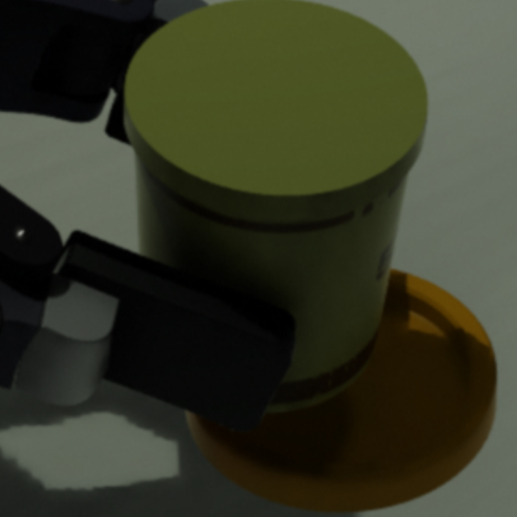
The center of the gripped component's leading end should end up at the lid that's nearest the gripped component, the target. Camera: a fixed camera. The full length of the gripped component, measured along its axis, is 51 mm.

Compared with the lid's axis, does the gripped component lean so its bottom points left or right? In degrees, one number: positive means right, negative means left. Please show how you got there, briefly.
Bottom at (259, 335)
50 mm back along its center line: (274, 97)
If it were straight, that would be at (251, 100)
The difference has a component of 22.5 px right
At about 6.6 px/mm, that's 22.5 / 6.6 = 3.4 mm
Its back end leans asin(3.4 / 50) = 4° that way, so its bottom points left
Final answer: -4
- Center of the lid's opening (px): (340, 367)
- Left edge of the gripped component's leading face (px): (141, 332)
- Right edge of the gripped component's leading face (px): (376, 338)
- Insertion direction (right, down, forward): [-0.03, 0.72, 0.69]
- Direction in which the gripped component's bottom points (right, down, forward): [-0.10, 0.73, 0.68]
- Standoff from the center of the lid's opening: 6.9 mm
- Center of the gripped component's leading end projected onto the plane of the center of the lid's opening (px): (260, 365)
